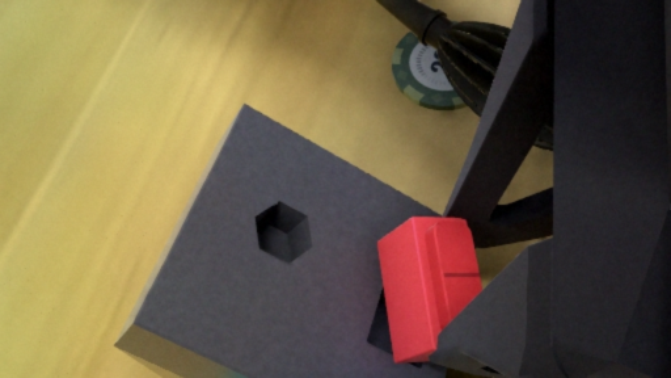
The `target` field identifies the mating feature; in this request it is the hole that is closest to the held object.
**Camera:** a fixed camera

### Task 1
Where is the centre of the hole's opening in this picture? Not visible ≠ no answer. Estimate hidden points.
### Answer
(410, 298)
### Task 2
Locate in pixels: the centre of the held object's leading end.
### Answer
(411, 299)
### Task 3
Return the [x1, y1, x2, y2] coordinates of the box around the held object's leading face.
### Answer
[376, 240, 448, 363]
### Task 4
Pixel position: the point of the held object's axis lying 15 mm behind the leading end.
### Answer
(441, 284)
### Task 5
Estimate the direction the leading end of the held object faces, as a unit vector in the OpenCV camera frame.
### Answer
[-0.38, 0.37, 0.85]
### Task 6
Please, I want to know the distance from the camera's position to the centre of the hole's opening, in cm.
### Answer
18.3 cm
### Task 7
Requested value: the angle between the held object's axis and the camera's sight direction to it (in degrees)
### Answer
32
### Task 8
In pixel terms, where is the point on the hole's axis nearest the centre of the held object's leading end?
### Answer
(414, 296)
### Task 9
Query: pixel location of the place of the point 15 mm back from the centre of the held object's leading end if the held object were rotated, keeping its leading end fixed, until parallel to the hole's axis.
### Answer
(444, 284)
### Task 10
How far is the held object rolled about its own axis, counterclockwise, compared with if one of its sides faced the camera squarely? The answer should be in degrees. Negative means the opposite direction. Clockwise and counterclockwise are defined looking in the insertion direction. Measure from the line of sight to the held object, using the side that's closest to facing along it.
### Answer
-21
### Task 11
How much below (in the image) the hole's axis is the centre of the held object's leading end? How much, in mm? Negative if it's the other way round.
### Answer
0.5
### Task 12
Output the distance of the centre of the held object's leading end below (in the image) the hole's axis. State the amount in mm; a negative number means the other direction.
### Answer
0.5
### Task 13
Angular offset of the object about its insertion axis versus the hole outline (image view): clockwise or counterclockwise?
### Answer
counterclockwise
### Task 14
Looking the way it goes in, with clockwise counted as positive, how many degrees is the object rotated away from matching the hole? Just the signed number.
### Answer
-27
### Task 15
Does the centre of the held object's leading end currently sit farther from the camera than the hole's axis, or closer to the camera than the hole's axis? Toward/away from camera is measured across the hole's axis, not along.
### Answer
closer
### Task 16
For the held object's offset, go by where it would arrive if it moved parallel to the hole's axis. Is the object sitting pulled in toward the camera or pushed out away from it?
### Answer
Pulled in toward the camera, 1.0 mm.
